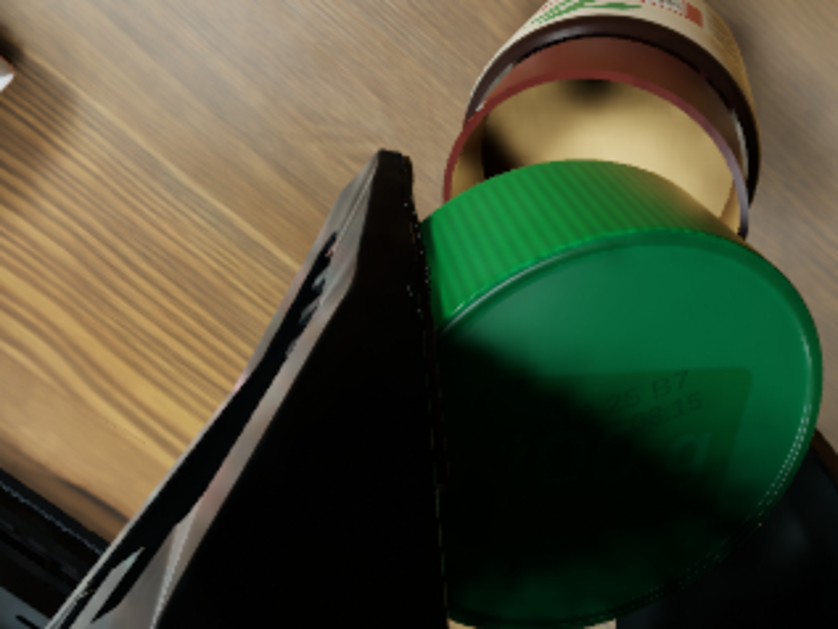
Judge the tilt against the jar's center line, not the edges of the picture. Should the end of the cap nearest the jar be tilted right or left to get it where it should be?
right
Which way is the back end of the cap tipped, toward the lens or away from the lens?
Toward the lens
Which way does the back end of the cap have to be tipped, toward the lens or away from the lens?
Away from the lens
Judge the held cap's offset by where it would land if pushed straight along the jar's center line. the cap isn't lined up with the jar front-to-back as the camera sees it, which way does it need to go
forward, toward the camera
